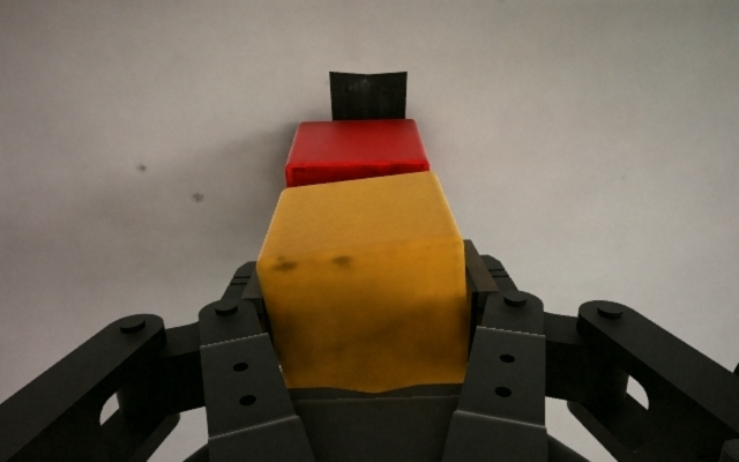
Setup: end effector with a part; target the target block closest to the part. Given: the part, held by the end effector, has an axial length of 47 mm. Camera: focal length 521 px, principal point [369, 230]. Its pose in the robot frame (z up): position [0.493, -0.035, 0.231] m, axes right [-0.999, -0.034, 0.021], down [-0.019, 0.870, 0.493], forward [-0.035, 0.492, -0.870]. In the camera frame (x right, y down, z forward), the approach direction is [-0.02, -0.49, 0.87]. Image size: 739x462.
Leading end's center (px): [367, 246]
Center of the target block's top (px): [359, 229]
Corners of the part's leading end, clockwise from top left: [281, 187], [435, 168], [443, 299], [307, 314]
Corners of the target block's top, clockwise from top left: [283, 167], [429, 162], [425, 284], [297, 288]
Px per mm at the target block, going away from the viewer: 2.6
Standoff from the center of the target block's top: 10.6 mm
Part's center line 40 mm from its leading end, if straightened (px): [370, 327]
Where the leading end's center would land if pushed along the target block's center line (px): [366, 230]
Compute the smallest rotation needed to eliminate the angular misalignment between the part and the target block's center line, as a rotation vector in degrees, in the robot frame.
[-4, 0, 0]
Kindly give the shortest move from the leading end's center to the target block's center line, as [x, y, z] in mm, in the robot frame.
[2.5, 0.0, 0.0]
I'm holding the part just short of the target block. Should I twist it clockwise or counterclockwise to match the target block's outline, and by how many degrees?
Clockwise, 5 degrees.
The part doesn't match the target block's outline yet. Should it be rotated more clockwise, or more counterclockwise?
It should be rotated more clockwise.
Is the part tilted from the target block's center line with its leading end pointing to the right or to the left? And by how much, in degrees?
0°
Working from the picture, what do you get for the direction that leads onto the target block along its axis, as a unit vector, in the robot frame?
[0.00, 0.00, -1.00]
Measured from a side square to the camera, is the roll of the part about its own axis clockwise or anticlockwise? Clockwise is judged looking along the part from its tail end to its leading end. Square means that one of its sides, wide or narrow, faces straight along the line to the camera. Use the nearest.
Anticlockwise
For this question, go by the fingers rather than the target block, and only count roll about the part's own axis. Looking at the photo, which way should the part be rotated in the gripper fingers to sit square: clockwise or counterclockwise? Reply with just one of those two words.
clockwise
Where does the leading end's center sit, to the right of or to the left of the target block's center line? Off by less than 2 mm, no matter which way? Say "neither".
Right
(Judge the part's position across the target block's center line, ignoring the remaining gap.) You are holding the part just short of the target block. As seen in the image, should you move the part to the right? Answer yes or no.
No
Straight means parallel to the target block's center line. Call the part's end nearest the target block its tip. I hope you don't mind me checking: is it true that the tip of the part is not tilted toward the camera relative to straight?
Yes
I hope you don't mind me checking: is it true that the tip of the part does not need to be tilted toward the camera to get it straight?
No
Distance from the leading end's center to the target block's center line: 2.5 mm
